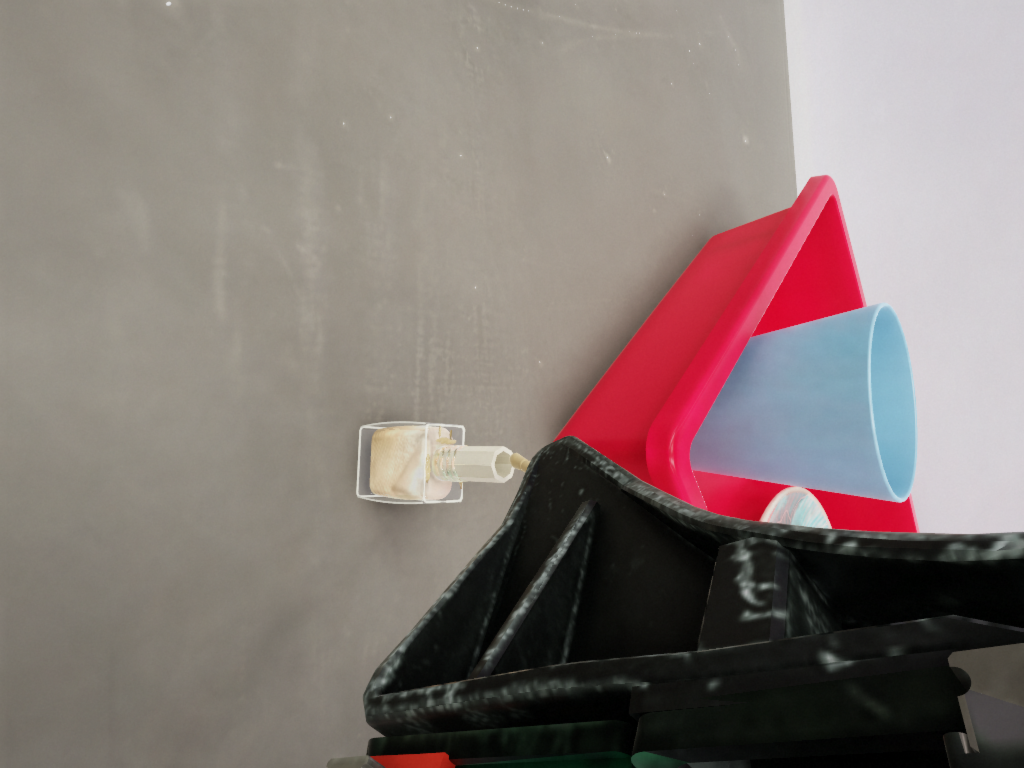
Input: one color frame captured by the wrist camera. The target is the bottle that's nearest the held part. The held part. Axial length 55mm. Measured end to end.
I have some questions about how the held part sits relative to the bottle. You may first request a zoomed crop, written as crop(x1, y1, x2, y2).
crop(460, 430, 560, 530)
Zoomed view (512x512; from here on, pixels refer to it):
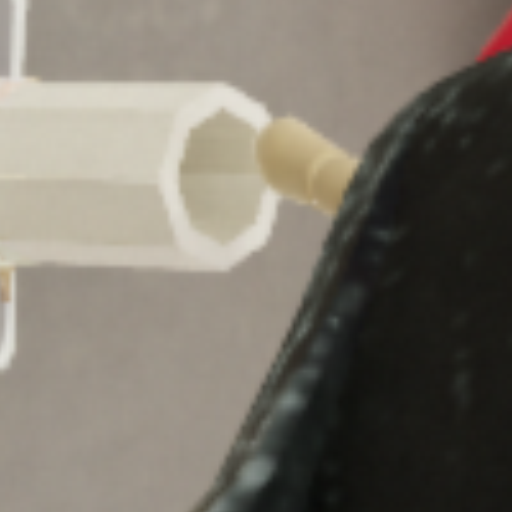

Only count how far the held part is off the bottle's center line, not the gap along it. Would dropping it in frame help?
Yes
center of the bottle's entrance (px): (223, 177)
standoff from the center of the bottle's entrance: 3 mm
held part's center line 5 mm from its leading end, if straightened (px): (328, 146)
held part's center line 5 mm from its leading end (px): (299, 164)

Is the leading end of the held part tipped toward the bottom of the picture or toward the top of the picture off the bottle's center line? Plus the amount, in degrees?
12.5° up

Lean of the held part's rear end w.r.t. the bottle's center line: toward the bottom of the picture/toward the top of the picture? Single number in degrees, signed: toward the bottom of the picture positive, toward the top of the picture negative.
12.5
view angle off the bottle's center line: 47.7°

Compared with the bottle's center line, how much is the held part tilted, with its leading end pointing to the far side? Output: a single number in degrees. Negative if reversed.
23.6

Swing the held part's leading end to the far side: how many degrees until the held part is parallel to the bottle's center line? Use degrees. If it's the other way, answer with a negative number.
-23.6
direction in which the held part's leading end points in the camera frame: [-0.41, -0.12, 0.91]
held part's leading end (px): (265, 145)
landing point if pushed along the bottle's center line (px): (225, 144)
